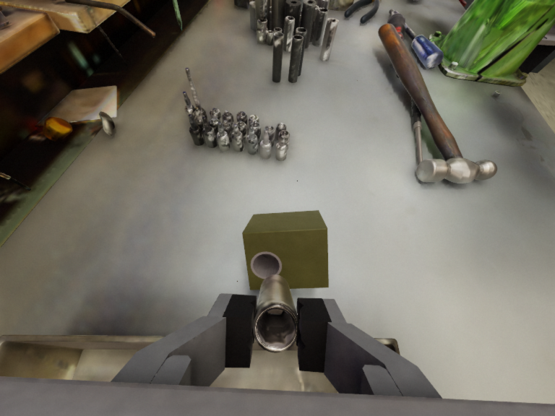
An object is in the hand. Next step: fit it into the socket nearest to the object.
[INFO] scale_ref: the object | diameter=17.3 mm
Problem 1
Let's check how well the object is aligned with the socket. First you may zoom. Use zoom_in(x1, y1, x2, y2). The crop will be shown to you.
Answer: zoom_in(140, 196, 360, 416)
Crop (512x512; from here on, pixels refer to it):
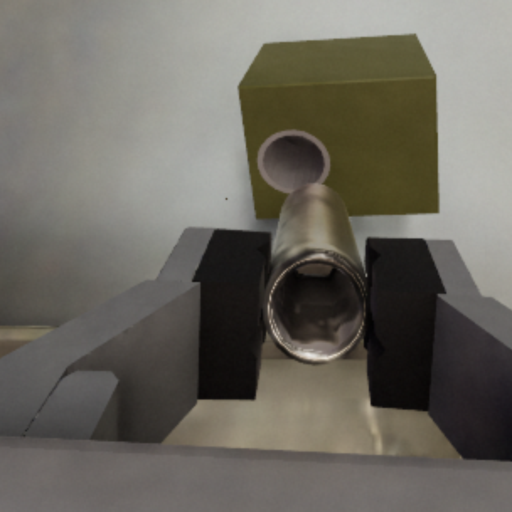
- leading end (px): x=313, y=216
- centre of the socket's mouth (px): x=293, y=162
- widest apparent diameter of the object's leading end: 68 px
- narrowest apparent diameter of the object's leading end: 66 px
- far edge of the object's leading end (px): x=308, y=250
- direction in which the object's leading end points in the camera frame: [-0.02, 0.11, 0.99]
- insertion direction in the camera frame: [0.06, -0.26, 0.96]
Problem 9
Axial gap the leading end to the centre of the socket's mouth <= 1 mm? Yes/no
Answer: no
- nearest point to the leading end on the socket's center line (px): x=282, y=215
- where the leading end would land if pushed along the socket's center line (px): x=319, y=163
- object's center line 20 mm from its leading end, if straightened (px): x=306, y=275
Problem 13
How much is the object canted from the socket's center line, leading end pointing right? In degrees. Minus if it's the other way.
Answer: -1
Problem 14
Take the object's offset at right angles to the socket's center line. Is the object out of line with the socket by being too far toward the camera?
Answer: Yes
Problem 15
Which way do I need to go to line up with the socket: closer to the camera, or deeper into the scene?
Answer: Deeper into the scene.
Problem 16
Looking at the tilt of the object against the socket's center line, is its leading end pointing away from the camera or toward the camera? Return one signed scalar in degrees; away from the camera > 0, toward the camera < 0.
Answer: 22
